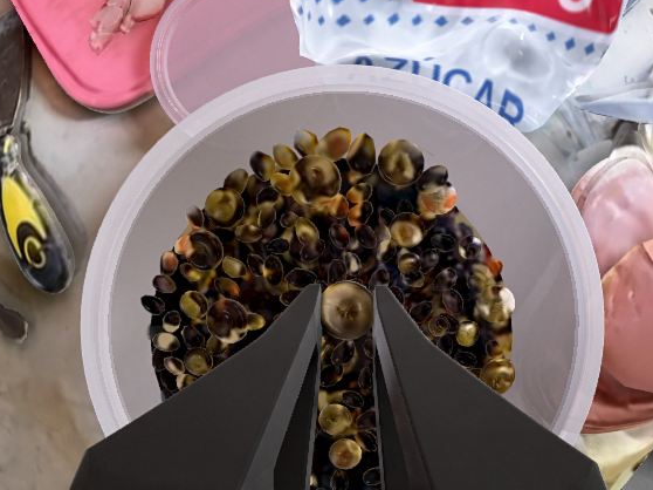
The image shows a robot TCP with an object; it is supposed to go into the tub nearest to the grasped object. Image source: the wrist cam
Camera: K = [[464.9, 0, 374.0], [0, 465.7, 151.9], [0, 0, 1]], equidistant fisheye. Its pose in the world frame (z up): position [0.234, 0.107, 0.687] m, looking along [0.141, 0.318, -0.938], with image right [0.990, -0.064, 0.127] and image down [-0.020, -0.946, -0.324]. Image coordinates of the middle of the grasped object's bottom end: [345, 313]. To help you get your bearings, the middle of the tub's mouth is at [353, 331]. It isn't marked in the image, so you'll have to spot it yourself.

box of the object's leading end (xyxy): [317, 286, 372, 340]
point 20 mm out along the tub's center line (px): [359, 335]
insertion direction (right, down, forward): [-0.13, 0.32, 0.94]
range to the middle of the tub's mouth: 15.8 cm
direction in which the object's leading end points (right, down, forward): [-0.22, 0.54, 0.81]
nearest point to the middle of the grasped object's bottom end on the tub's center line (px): [365, 339]
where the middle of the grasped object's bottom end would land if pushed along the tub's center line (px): [337, 311]

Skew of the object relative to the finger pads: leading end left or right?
left

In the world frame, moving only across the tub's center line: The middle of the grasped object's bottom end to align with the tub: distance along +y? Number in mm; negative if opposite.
-7.1

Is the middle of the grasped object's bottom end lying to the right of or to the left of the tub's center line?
left

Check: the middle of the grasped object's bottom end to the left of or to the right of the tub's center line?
left

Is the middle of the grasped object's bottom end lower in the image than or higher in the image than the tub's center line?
higher

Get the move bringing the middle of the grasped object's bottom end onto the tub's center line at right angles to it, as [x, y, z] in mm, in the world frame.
[4.9, -7.1, 0.0]

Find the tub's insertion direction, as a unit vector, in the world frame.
[0.00, 0.00, -1.00]

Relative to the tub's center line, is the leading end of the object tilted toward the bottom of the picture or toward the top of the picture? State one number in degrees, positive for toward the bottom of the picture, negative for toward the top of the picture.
14

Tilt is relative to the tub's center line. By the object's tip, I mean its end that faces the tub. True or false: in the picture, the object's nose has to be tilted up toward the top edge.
True

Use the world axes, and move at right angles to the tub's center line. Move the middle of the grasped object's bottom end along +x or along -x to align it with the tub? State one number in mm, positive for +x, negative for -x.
4.9
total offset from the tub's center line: 8.6 mm
